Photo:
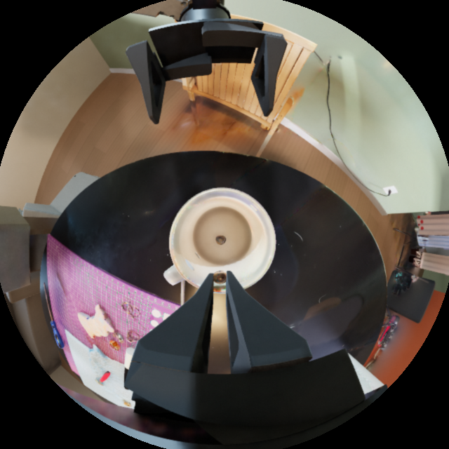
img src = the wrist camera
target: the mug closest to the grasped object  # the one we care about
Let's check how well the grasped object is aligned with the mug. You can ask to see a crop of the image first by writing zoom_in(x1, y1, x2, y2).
zoom_in(60, 100, 340, 380)
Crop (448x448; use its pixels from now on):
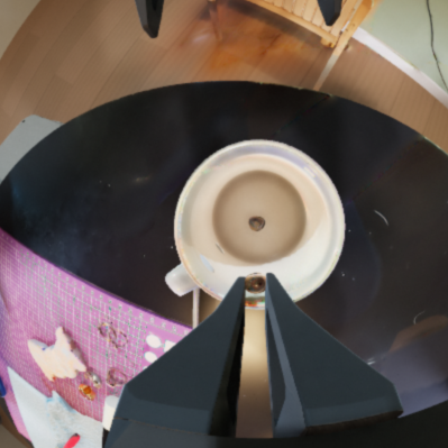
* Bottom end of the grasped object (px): [256, 281]
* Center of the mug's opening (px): [257, 229]
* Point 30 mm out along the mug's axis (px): [259, 241]
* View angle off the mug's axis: 7°
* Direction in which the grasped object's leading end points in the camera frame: [-0.05, -0.40, 0.91]
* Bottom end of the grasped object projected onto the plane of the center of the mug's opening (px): [256, 279]

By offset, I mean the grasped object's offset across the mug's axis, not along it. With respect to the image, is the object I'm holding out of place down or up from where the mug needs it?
down

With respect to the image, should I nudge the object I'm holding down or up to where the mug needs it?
up

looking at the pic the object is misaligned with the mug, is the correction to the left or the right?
to the right

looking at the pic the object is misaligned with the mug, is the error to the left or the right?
to the left

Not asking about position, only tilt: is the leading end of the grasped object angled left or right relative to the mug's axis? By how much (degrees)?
Hard to tell from this view: probably between 34° left and 18° right. A closer look or another angle would help.

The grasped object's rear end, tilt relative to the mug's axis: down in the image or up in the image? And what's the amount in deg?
Can't tell exactly from this view: probably between 14° up and 38° down. I'd look again from closer, or from another side.
